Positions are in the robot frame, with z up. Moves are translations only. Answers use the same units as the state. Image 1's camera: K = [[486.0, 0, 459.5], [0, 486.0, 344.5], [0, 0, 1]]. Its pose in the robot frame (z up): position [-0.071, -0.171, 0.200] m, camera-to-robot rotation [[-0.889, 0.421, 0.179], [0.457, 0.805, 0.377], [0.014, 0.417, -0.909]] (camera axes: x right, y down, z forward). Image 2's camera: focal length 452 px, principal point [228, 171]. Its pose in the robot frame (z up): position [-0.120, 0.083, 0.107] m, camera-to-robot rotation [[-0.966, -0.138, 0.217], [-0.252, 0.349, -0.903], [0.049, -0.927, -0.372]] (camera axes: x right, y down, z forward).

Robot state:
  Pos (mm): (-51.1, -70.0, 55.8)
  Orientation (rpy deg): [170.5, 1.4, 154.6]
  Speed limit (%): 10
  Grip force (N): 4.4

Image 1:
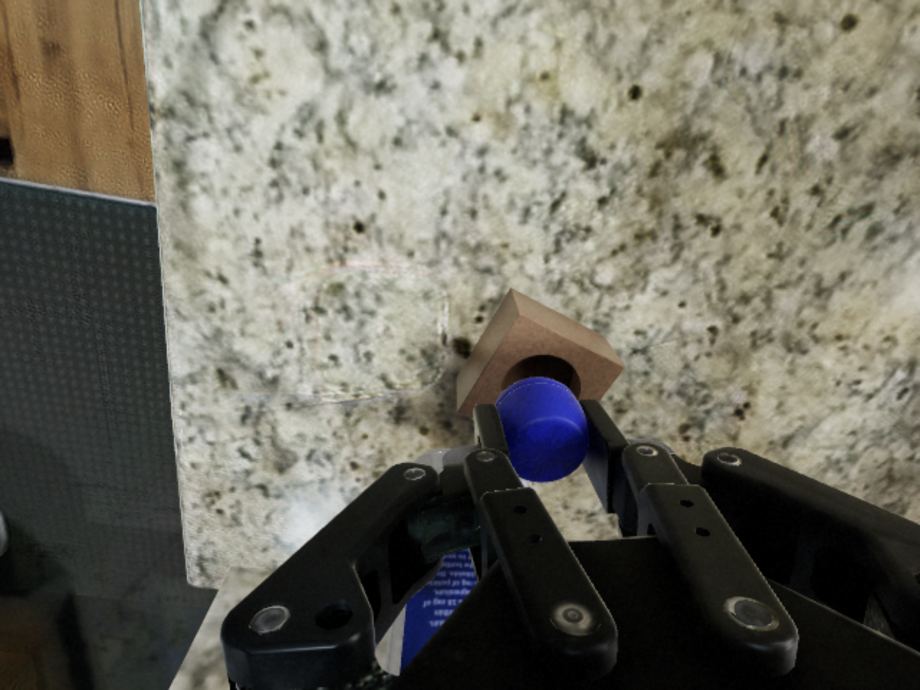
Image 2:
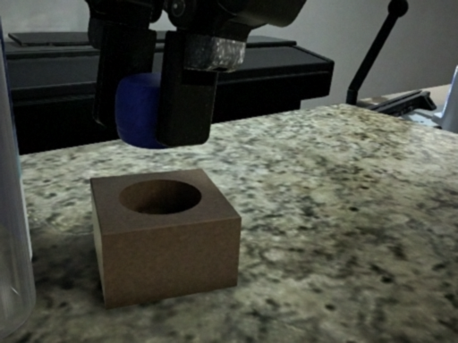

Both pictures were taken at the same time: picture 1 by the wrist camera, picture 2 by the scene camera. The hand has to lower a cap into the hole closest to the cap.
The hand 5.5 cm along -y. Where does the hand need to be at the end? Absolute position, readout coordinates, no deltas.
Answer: (-51.1, -125.0, 55.8)
